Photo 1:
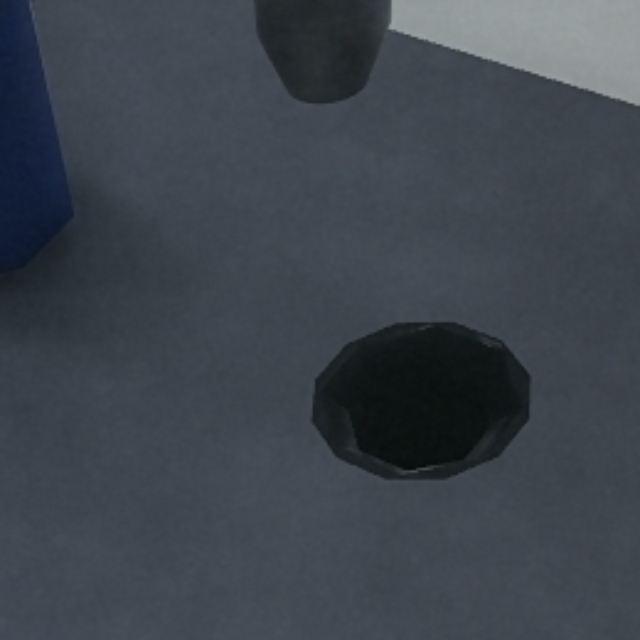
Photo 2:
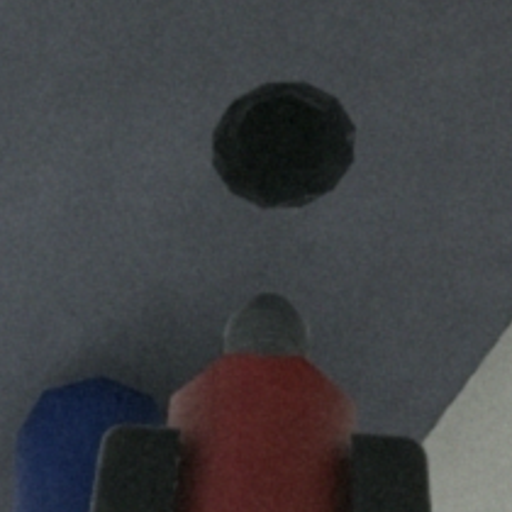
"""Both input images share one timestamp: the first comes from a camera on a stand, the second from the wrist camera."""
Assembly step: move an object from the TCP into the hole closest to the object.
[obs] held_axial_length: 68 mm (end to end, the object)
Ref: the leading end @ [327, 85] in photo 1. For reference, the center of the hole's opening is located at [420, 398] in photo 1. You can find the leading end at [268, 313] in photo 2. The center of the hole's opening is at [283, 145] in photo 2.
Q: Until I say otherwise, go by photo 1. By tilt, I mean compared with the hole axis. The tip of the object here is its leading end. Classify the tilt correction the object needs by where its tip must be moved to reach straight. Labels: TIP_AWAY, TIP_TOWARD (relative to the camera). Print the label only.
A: TIP_AWAY
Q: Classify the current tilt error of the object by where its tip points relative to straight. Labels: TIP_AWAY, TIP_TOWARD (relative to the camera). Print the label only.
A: TIP_TOWARD
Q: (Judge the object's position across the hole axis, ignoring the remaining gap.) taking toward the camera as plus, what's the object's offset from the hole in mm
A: -4 mm
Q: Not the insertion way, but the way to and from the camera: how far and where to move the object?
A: 4 mm closer to the camera
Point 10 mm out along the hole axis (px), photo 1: [419, 290]
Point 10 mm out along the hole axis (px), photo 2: [294, 192]
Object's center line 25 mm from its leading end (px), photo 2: [260, 479]
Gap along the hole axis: 0.023 m
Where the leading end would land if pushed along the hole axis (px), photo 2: [247, 194]
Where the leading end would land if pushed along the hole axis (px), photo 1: [342, 361]
